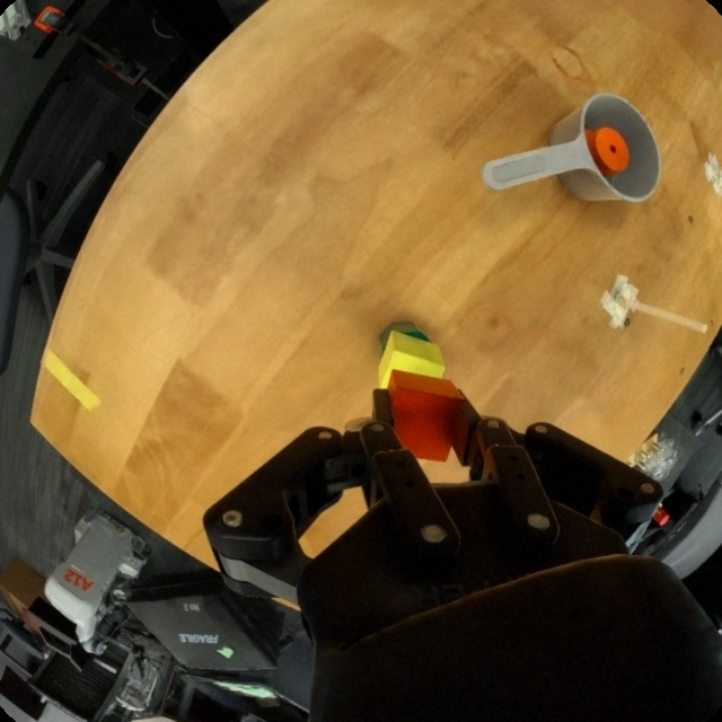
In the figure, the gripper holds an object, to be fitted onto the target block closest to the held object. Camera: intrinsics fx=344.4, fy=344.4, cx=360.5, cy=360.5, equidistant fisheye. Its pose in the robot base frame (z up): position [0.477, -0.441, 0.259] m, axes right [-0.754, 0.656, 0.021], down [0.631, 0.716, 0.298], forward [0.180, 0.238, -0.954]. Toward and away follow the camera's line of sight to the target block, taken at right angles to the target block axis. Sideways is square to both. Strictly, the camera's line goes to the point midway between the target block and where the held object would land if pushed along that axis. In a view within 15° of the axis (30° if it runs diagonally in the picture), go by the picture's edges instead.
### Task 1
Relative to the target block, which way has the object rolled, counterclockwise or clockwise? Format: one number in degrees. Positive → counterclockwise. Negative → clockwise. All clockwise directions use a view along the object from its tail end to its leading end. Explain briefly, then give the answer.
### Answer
Across its leading end, its midline runs from (384, 397) to (444, 408)
Matched to the target block, that would run from (385, 394) to (443, 411)
So it's rolled about 6° counterclockwise
=> 6
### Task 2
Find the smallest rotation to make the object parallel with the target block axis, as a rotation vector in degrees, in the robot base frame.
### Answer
[-1, 0, 0]
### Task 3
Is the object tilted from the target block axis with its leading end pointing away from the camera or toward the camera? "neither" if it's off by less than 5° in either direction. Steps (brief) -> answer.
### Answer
If it were straight, the object would be seen about 26° from end-on
It's seen about 25° from end-on
Its tail end leans 26 - 25 = 1° toward the camera, so its leading end points away from the camera
=> neither
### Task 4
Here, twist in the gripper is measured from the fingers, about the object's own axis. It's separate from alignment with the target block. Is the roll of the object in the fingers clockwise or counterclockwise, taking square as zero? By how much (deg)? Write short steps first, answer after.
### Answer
Across its leading end, its midline runs from (384, 397) to (444, 408)
Square in the fingers, that would run from (383, 403) to (445, 402)
So it's rolled about 12° clockwise
=> 12° clockwise
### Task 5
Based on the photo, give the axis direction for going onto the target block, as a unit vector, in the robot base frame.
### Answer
[0.00, 0.00, -1.00]
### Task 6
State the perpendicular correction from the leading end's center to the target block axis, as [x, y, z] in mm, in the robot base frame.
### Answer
[-3.7, 1.6, 0.0]
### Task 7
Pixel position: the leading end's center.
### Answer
(414, 403)
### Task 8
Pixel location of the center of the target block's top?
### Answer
(412, 379)
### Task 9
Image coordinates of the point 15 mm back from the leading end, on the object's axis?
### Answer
(419, 415)
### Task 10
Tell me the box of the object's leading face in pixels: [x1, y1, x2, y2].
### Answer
[377, 368, 452, 434]
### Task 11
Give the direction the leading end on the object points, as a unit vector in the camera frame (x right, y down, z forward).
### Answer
[-0.02, -0.28, 0.96]
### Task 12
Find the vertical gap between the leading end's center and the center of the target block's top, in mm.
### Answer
31.6
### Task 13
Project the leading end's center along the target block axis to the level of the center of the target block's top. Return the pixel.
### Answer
(406, 381)
